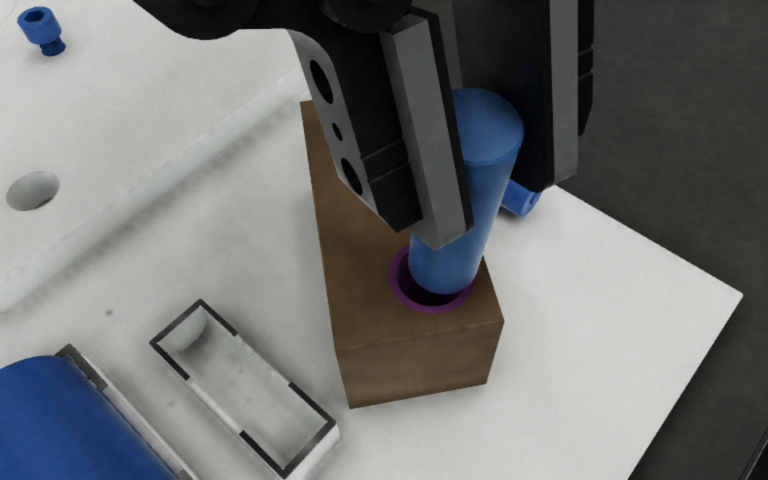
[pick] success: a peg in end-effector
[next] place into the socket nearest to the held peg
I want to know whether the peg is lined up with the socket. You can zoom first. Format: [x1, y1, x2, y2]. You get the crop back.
[290, 80, 660, 450]
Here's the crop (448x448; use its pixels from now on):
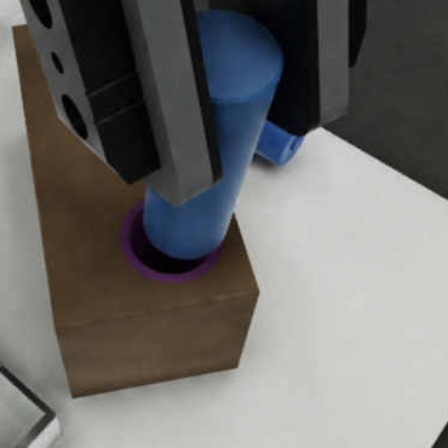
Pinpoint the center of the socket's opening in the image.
(171, 235)
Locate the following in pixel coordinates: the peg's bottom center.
(184, 222)
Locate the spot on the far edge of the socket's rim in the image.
(174, 199)
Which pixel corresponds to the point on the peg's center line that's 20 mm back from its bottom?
(196, 168)
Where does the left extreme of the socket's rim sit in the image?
(128, 232)
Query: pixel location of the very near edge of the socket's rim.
(168, 273)
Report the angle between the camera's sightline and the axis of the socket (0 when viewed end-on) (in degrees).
31
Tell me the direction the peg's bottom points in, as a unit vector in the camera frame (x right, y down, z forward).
[-0.01, 0.49, 0.87]
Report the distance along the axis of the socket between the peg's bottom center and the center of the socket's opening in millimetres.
4 mm
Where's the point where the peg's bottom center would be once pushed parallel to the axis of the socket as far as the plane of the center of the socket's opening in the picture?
(183, 233)
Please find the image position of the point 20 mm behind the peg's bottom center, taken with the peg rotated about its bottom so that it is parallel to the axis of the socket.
(190, 159)
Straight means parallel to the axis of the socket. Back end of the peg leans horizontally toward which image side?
Right
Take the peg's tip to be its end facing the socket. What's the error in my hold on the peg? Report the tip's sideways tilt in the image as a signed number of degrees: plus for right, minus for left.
-3°
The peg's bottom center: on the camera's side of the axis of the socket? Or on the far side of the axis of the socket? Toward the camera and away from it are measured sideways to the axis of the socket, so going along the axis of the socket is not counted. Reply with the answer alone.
far side
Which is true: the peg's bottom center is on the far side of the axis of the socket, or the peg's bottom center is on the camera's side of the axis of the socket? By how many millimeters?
1 mm to the far side
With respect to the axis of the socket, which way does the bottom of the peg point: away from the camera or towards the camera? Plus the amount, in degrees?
5 degrees away
